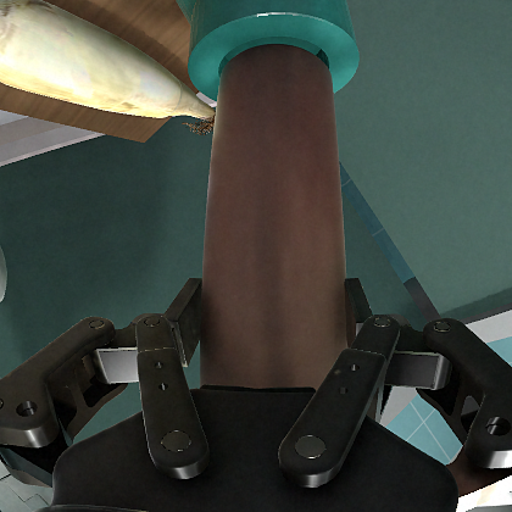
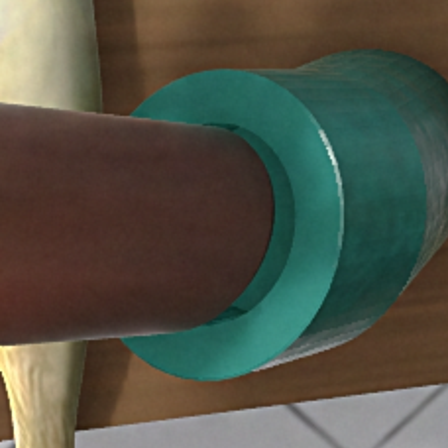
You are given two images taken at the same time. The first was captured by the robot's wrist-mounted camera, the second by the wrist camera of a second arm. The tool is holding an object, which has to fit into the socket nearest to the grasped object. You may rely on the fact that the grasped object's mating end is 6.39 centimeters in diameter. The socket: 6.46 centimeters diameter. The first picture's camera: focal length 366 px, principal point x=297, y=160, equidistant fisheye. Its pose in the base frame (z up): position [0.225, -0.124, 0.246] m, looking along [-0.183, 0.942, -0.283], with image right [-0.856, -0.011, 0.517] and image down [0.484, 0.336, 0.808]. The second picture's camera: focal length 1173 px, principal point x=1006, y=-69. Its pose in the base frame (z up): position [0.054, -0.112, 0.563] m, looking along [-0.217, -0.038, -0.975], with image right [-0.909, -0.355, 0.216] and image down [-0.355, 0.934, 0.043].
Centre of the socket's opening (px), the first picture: x=274, y=71
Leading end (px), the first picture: x=276, y=80
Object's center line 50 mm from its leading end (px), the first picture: x=274, y=158
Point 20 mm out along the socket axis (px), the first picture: x=276, y=101
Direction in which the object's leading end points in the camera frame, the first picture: [-0.02, -0.90, 0.44]
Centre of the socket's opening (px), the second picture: x=210, y=222
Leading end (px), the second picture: x=195, y=227
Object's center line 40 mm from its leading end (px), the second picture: x=74, y=225
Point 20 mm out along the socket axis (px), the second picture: x=154, y=231
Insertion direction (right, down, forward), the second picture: [0.20, 0.12, 0.97]
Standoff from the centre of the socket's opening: 5.8 mm
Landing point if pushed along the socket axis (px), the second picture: x=211, y=224
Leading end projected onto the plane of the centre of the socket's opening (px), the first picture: x=275, y=71
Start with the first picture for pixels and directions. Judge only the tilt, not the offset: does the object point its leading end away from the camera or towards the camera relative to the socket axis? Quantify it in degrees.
Away, 7°
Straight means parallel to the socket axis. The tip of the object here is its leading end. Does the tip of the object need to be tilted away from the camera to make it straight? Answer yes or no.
no
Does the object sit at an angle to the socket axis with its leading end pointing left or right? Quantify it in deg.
Right, 4°
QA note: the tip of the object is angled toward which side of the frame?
Right
